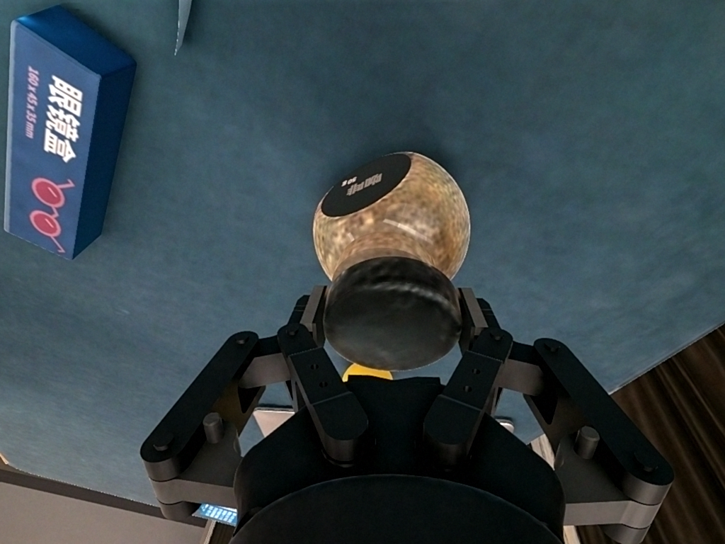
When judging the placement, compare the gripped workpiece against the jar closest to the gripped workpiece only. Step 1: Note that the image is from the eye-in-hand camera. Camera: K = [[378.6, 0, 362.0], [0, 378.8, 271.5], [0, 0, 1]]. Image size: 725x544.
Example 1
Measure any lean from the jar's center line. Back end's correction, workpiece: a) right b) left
b
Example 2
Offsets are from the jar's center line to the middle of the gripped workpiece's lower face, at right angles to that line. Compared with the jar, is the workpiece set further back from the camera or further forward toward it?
Further back
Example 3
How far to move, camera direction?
4 mm toward the camera.
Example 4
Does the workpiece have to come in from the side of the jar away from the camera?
Yes
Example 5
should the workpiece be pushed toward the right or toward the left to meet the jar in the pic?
toward the left
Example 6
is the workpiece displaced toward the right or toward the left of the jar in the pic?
toward the right
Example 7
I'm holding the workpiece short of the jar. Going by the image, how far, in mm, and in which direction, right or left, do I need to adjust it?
4 mm, left
